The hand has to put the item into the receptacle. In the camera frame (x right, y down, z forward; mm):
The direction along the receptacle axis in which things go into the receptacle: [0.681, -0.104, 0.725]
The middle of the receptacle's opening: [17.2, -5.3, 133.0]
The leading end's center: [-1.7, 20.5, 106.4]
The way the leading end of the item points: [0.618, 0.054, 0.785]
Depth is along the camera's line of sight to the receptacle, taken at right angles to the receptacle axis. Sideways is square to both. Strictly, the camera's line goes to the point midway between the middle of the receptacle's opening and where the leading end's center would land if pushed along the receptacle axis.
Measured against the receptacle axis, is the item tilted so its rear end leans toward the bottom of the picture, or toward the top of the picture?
Up
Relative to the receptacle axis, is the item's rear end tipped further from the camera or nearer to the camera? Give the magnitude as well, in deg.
Nearer, 7°
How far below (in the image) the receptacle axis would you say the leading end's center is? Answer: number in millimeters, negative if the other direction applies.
22.7
